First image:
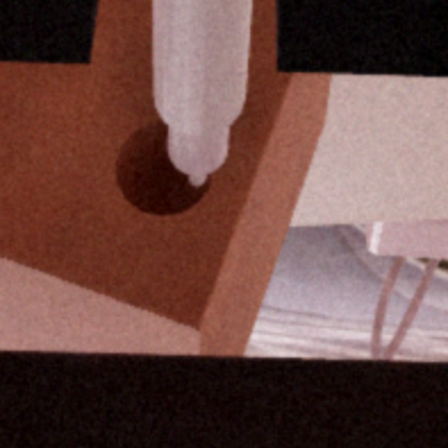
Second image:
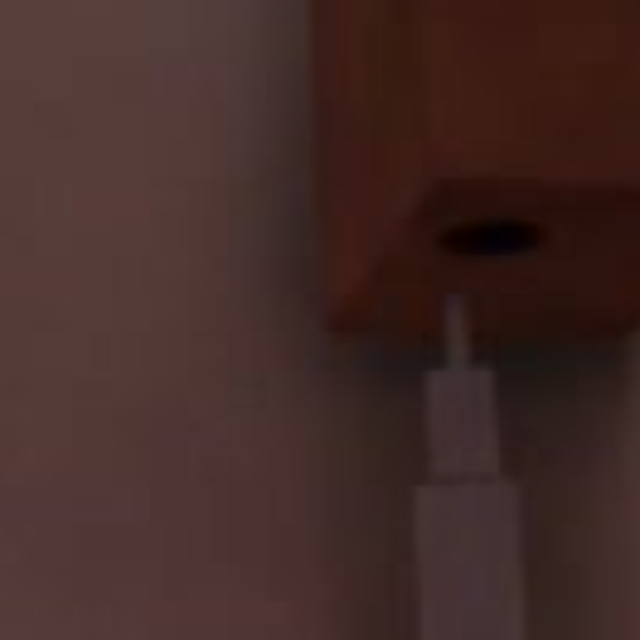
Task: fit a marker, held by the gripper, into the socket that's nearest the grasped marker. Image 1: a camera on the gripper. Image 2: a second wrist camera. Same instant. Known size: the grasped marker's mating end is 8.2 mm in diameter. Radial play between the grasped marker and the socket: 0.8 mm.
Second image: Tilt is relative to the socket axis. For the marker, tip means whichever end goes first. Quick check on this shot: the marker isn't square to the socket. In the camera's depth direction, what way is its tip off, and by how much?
Toward the camera, 5°
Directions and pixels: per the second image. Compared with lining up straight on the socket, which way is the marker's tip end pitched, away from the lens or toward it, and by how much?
Toward the lens, 5°
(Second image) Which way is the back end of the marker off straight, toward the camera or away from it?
Away from the camera, by 5°.
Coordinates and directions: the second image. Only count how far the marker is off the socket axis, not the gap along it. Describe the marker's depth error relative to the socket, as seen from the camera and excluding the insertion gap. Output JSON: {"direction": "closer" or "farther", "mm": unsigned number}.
{"direction": "closer", "mm": 3.8}
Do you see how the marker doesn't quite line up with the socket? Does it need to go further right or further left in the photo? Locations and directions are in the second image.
It needs to go further right.
